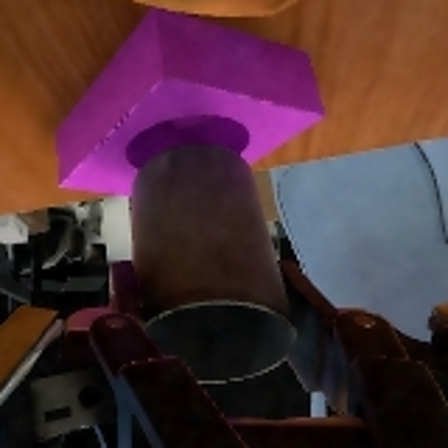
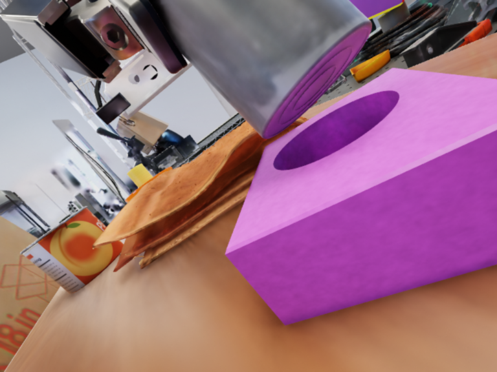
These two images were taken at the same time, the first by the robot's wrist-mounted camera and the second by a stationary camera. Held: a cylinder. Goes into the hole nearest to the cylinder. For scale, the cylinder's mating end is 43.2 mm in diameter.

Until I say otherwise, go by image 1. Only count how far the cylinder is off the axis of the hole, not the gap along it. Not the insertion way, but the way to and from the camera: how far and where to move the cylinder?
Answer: 4.1 mm closer to the camera
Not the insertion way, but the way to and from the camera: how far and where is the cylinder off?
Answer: 4.1 mm too far from the camera
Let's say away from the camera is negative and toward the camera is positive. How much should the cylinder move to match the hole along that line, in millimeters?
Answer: +4.1 mm
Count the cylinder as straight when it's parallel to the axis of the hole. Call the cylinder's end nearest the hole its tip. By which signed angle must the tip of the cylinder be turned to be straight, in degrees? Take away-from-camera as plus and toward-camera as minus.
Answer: -22°
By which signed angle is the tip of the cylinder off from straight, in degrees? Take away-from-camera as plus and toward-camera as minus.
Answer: +22°
